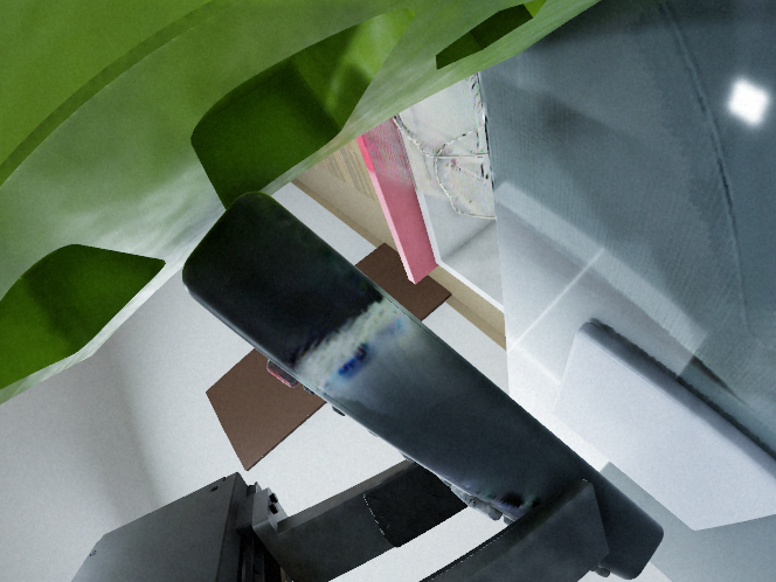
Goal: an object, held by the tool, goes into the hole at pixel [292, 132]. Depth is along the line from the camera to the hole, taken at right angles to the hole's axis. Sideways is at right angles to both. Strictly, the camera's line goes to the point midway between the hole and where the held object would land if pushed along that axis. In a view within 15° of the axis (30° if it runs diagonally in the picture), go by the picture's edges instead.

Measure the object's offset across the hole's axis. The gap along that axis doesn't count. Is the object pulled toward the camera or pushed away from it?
pushed

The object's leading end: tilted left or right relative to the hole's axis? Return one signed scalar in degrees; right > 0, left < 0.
-13
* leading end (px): (223, 244)
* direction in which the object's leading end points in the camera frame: [-0.73, -0.60, -0.33]
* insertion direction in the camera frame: [-0.55, -0.76, -0.35]
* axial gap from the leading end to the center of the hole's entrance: 3.1 mm
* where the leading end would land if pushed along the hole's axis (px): (215, 233)
